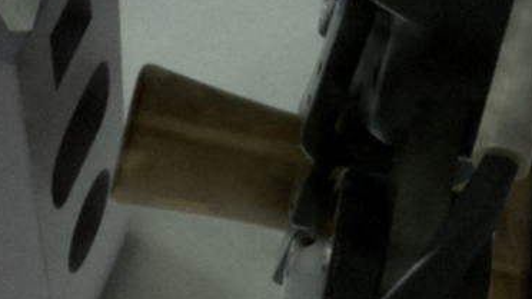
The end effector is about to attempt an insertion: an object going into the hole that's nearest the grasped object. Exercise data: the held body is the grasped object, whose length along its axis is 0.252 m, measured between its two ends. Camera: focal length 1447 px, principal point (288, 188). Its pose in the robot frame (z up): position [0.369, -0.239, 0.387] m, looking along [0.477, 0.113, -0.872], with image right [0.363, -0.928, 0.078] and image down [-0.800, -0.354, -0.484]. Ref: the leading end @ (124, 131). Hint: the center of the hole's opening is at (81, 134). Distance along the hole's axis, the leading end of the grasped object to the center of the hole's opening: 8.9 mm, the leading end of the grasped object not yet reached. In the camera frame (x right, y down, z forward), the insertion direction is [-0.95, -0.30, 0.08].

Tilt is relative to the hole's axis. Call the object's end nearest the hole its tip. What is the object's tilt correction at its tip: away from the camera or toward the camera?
The tip needs 13° away from the camera.

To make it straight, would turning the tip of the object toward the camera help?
No

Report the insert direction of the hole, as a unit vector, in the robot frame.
[-0.06, 1.00, 0.00]

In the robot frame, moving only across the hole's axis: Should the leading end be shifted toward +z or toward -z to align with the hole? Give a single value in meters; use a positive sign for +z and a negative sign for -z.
0.000

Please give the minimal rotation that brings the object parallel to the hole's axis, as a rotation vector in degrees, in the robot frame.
[-10, -1, -10]

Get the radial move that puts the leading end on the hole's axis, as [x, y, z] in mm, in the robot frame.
[-4.5, -0.3, 0.3]
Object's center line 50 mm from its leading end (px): (328, 183)
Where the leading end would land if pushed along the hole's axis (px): (88, 120)
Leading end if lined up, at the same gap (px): (117, 146)
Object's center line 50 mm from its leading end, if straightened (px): (327, 196)
